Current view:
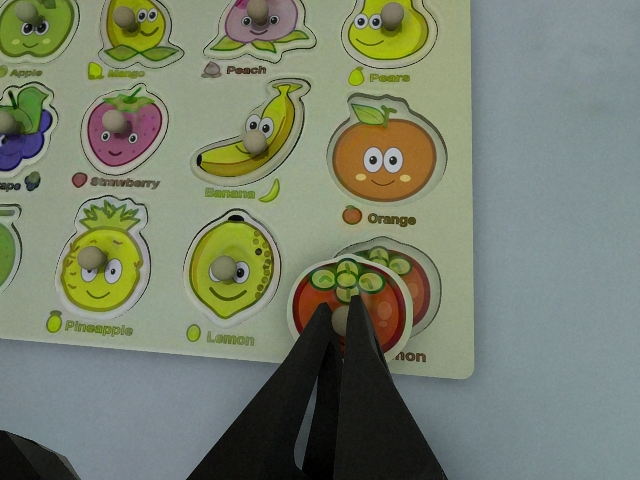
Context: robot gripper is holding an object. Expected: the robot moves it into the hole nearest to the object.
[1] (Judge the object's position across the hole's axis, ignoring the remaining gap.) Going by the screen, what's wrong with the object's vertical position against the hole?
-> It's low
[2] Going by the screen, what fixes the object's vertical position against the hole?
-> Bring it higher
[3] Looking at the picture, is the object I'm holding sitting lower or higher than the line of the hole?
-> lower
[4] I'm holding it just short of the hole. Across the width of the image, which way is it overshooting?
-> To the left.
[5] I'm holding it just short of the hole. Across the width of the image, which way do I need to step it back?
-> To the right.
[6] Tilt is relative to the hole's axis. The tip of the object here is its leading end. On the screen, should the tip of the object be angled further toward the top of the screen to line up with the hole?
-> No
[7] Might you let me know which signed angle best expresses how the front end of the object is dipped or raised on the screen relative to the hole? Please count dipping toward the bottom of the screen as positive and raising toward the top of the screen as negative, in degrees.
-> -6.1°
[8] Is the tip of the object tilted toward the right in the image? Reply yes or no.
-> yes
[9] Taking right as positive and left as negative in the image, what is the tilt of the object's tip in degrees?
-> 11.3°
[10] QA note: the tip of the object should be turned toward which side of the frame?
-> Left
